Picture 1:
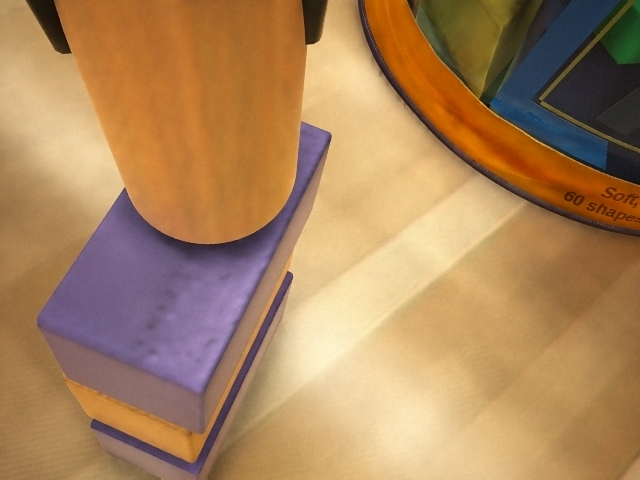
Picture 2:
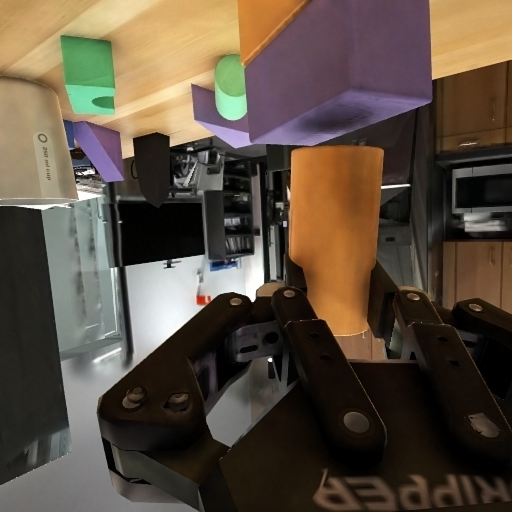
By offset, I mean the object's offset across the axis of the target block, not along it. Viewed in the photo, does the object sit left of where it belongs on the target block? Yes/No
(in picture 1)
No
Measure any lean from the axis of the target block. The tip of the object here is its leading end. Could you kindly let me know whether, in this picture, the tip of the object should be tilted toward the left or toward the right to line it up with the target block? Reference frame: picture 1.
The tip should be tilted toward the left.
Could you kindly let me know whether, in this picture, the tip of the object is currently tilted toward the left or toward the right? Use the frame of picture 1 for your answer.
The tip is tilted toward the right.
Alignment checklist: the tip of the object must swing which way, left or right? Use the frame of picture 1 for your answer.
left
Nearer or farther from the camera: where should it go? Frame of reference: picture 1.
nearer
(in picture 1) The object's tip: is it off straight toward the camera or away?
Away, by 5°.
